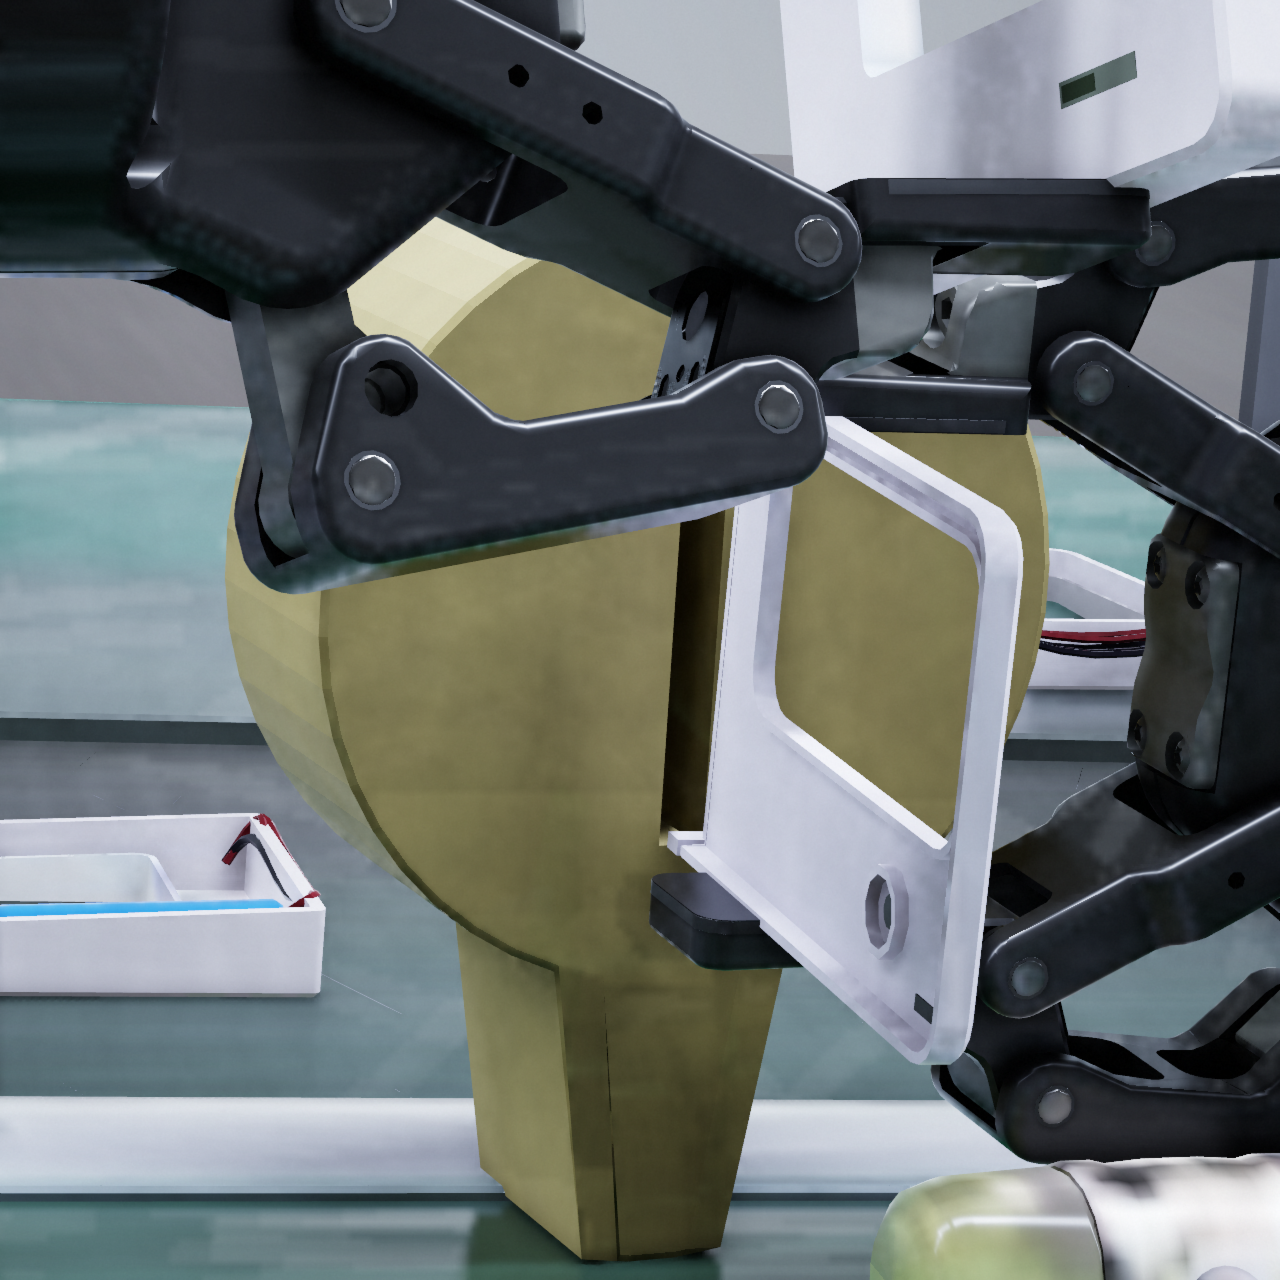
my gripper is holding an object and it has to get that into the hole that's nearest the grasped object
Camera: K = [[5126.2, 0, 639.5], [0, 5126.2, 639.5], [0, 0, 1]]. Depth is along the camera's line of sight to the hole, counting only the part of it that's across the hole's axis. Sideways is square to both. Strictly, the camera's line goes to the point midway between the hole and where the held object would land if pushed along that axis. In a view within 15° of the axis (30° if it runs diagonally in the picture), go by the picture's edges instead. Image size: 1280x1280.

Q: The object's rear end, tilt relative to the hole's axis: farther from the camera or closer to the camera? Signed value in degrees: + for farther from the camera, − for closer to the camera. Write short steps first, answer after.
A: Leading end at (708, 606)
50 mm back along its center line: (834, 699)
If it were straight, that would be at (876, 693)
The difference has a component of 33.0 px closer to the camera
At about 7.0 px/mm, that's 33.0 / 7.0 = 4.7 mm
Its rear end leans asin(4.7 / 50) = 5° that way, so its leading end points farther from the camera
So: -5
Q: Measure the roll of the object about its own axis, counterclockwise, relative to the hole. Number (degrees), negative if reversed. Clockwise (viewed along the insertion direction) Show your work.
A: Across its leading end, its midline runs from (684, 847) to (732, 359)
Matched to the hole, that would run from (690, 846) to (726, 359)
So it's rolled about 1° clockwise
So: -1
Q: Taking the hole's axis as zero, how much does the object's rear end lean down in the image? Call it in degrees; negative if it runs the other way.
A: +3
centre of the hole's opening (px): (697, 600)
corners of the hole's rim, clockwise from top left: (691, 350), (736, 350), (702, 843), (659, 845)
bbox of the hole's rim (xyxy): [659, 350, 736, 845]
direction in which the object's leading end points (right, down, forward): [-0.30, -0.24, 0.92]
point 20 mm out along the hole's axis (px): (761, 633)
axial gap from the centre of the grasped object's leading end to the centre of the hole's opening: 3.1 mm
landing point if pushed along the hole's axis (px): (698, 601)
